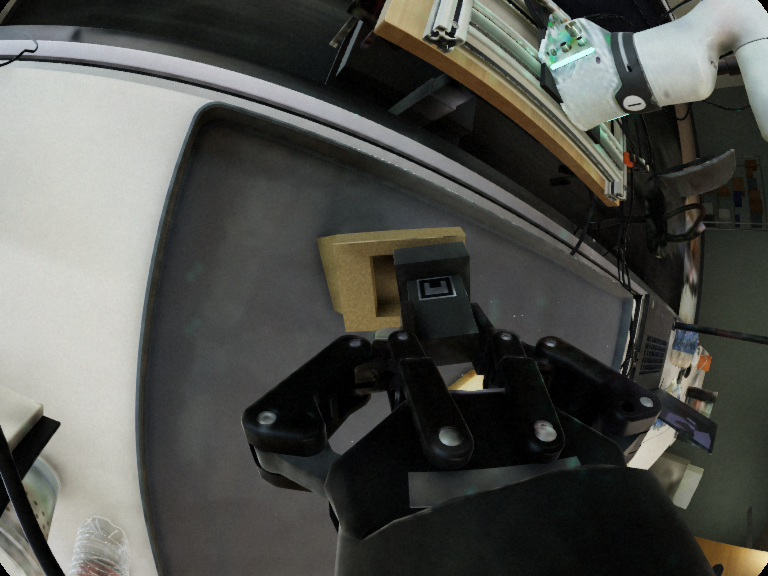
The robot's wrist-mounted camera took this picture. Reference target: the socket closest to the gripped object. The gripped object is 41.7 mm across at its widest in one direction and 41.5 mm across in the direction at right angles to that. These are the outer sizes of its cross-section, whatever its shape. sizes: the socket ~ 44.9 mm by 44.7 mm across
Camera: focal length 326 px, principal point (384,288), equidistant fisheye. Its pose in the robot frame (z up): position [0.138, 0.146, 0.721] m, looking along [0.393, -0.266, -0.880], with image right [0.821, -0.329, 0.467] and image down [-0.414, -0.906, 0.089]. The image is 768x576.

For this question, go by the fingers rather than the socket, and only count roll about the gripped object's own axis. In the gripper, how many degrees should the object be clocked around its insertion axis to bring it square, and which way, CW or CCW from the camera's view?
10° CW
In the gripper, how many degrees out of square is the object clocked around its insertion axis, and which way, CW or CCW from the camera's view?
10° CCW
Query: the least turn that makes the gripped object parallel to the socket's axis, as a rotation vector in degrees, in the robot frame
[-7, 1, -5]
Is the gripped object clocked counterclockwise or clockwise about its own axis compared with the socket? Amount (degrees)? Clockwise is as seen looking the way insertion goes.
4° counterclockwise
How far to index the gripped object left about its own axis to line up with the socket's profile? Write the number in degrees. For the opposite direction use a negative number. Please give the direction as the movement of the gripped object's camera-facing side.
-4
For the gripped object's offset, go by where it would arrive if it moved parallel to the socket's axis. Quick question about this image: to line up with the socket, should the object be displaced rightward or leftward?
It should be displaced leftward.
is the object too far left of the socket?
no
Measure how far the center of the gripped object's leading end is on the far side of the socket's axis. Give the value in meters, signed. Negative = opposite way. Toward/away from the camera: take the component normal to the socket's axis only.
-0.0088
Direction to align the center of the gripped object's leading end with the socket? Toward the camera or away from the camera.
Away
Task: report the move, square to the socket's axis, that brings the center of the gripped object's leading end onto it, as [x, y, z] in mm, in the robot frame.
[-14.1, -5.7, -10.8]
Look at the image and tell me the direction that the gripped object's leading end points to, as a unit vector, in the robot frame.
[0.57, 0.28, -0.77]
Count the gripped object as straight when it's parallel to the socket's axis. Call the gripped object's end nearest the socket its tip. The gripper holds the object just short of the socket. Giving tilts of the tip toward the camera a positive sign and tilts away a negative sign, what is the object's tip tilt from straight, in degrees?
+8°
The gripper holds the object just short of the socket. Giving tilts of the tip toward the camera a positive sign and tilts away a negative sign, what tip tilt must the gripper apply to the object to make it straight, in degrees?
-8°
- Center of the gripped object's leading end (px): (431,274)
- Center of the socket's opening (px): (406,286)
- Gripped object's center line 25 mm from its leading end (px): (436,298)
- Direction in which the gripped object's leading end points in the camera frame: [0.02, -0.56, 0.83]
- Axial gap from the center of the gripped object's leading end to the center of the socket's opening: 0.0066 m
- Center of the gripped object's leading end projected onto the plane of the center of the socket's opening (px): (430,270)
